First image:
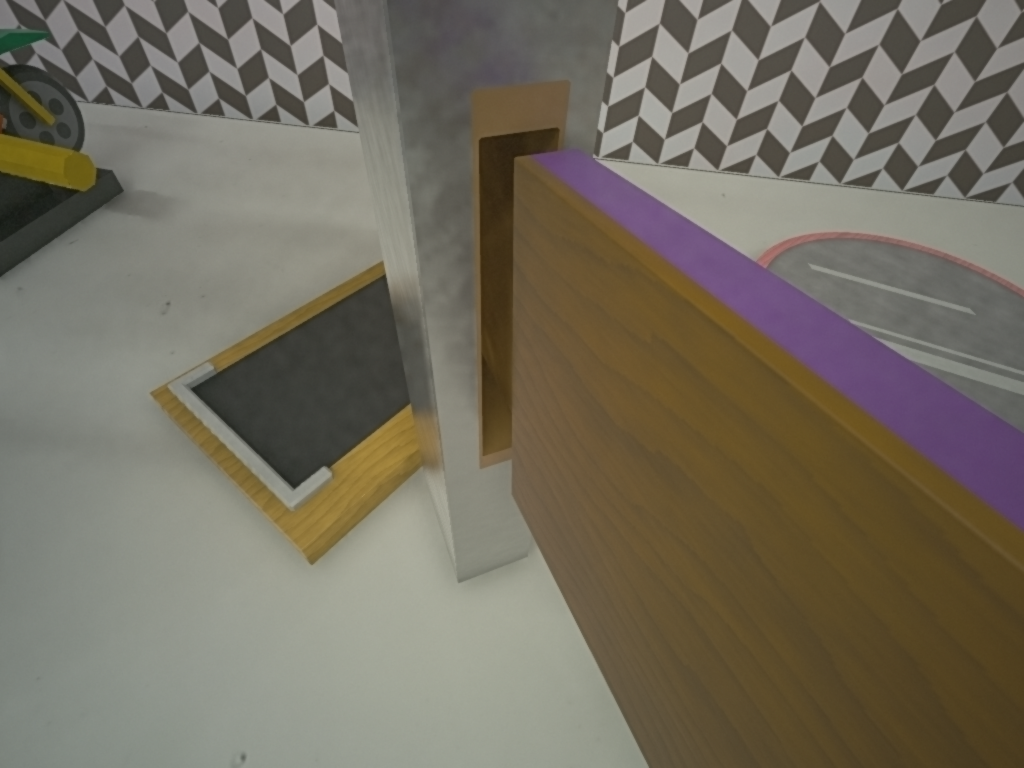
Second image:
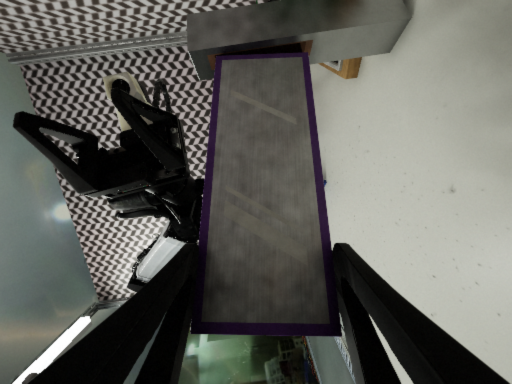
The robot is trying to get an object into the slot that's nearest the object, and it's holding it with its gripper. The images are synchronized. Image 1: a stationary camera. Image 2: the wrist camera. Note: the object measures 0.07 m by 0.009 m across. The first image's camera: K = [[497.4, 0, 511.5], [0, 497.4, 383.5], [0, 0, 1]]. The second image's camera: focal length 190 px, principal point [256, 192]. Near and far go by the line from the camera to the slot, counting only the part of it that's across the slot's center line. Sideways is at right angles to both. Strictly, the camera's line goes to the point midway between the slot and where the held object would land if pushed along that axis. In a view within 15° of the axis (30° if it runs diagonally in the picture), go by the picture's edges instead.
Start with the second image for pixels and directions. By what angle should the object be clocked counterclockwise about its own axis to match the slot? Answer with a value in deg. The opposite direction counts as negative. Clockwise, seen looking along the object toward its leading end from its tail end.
0.9
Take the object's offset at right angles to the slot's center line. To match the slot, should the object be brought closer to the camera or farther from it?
Farther
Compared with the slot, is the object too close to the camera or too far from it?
Too close
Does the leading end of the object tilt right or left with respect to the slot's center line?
right
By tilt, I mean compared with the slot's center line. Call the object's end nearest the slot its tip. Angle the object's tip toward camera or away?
toward
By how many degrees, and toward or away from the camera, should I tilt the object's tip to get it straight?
2.1 degrees, toward the camera.
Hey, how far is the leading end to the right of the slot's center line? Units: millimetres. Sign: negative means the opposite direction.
0.6
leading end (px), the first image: [535, 365]
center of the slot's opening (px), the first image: [510, 339]
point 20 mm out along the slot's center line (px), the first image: [557, 425]
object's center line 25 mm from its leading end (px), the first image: [612, 474]
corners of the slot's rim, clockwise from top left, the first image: [478, 137], [560, 126], [526, 442], [482, 456]
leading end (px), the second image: [261, 59]
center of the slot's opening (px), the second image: [260, 55]
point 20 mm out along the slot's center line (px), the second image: [263, 74]
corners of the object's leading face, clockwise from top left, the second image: [216, 55], [308, 51], [305, 63], [218, 66]
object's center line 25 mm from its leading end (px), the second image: [262, 84]
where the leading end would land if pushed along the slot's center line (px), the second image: [260, 53]
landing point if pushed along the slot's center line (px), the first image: [519, 338]
